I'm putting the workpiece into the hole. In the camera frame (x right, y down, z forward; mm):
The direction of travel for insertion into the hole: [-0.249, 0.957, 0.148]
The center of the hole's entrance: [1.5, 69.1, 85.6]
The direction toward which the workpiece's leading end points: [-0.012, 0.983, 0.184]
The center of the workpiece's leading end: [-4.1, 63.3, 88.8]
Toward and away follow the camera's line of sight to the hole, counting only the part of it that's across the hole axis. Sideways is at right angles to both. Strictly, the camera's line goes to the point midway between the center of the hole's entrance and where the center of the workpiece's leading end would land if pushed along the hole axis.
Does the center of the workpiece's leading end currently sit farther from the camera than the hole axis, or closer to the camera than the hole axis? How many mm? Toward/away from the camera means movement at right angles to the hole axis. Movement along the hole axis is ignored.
Farther, 2 mm
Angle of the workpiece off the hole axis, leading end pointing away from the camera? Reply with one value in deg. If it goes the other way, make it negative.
5
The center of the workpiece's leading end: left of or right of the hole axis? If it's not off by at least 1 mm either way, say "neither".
Left
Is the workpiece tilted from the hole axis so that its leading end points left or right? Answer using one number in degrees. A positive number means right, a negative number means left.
13
